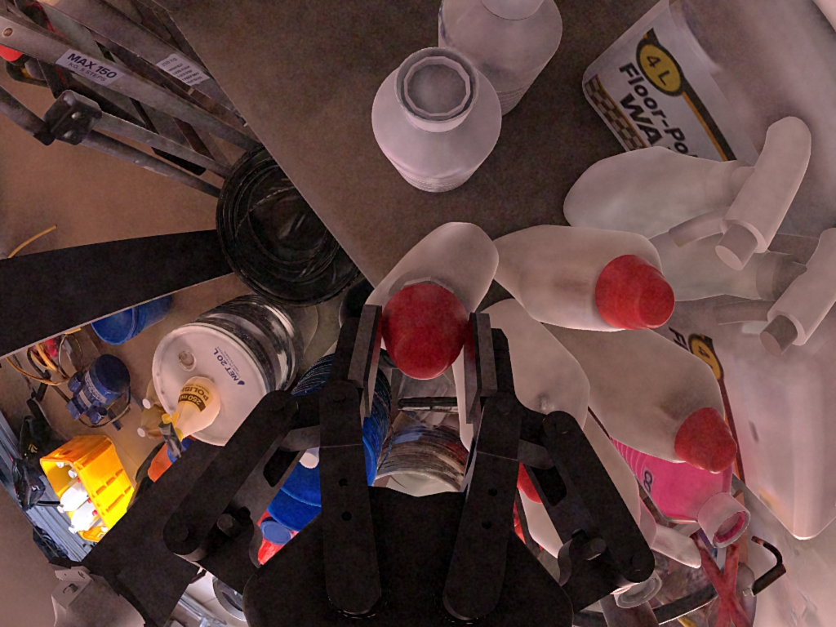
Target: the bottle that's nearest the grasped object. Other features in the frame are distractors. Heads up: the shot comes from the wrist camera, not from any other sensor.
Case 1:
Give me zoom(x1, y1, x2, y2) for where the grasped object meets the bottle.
zoom(360, 250, 520, 410)
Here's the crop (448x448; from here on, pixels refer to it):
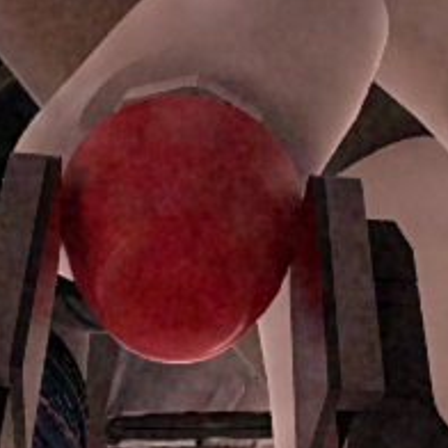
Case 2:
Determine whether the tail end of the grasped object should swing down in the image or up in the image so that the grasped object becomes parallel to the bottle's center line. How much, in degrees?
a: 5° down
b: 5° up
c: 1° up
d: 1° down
b
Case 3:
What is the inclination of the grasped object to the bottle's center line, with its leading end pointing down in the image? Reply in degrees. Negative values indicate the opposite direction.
-5
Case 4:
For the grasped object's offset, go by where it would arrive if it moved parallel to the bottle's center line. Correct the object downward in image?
No
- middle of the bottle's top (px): (181, 179)
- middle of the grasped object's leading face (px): (180, 212)
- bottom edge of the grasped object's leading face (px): (180, 324)
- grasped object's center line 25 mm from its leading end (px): (176, 282)
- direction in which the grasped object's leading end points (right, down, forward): [0.03, -0.31, 0.95]
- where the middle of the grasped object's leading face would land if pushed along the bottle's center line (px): (181, 204)
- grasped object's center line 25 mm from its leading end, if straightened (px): (175, 266)
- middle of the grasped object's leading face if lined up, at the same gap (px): (180, 187)
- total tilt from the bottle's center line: 5°
